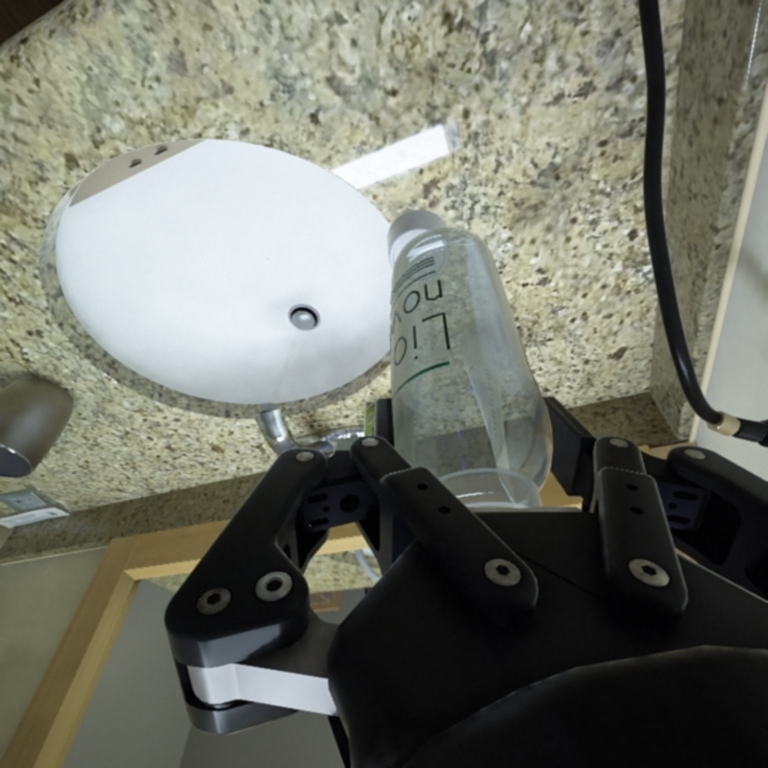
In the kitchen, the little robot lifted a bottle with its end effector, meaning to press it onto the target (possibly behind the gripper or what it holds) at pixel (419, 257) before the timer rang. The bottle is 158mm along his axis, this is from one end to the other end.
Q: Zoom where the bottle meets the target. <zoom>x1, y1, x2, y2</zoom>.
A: <zoom>300, 120, 620, 440</zoom>
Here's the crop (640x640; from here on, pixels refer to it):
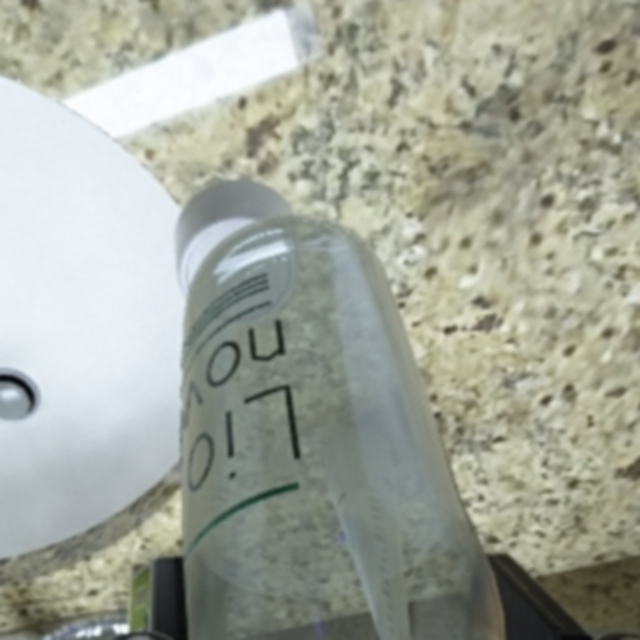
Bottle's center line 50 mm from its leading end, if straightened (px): (300, 415)
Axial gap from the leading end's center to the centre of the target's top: 0.5 cm
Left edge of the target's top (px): (178, 283)

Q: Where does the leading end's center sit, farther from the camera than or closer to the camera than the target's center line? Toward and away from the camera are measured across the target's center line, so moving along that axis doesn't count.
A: Farther

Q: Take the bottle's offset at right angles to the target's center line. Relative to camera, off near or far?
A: Far

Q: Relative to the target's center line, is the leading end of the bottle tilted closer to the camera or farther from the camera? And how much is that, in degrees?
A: Closer, 4.2°

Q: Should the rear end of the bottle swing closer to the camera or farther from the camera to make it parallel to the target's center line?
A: Closer
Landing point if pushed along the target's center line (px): (283, 293)
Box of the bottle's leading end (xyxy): [187, 211, 385, 380]

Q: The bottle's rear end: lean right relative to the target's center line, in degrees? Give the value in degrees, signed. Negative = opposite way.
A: 0.7
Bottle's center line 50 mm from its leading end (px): (303, 427)
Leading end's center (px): (284, 303)
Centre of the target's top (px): (238, 274)
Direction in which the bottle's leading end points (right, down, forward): [0.00, -0.76, 0.65]
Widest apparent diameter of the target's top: 121 px
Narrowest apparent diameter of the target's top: 109 px
